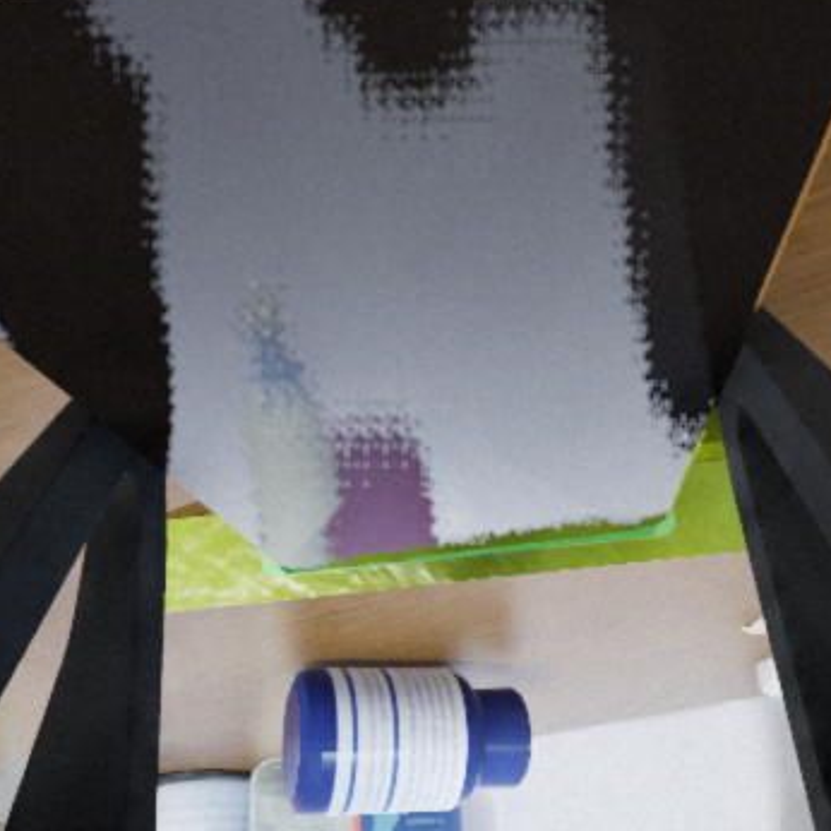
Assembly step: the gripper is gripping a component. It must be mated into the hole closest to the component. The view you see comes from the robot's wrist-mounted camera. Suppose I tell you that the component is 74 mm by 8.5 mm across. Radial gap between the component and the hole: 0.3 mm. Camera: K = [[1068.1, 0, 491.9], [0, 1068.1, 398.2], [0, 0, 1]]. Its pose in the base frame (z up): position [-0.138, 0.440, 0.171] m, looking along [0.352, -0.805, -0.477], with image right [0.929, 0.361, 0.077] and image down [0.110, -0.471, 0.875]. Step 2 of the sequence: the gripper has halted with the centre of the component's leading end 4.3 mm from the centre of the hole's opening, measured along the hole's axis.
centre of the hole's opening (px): x=465, y=531
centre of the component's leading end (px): x=473, y=529
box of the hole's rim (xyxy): [278, 491, 655, 571]
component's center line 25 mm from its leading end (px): x=462, y=496
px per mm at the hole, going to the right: 5.1
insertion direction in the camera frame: [0.04, -0.02, 1.00]
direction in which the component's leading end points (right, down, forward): [0.06, 0.34, 0.94]
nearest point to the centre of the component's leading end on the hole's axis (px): x=463, y=534
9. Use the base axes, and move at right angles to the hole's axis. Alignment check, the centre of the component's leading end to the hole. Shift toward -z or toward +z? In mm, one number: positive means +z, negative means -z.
0.7
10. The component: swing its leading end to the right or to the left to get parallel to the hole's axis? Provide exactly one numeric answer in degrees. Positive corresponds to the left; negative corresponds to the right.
1
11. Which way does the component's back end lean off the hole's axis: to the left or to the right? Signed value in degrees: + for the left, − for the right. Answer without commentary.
1
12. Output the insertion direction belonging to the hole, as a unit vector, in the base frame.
[0.39, -0.78, -0.49]
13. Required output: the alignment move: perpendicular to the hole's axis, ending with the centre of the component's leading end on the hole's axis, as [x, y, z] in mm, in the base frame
[-1.6, -1.2, 0.7]
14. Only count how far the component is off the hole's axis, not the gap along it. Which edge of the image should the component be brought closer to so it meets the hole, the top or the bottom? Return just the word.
bottom
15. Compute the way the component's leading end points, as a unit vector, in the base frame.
[0.42, -0.90, -0.14]
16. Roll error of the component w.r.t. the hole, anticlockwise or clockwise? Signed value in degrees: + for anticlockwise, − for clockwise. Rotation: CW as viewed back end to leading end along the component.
1
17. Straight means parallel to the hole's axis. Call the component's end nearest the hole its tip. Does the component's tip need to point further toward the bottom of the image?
No
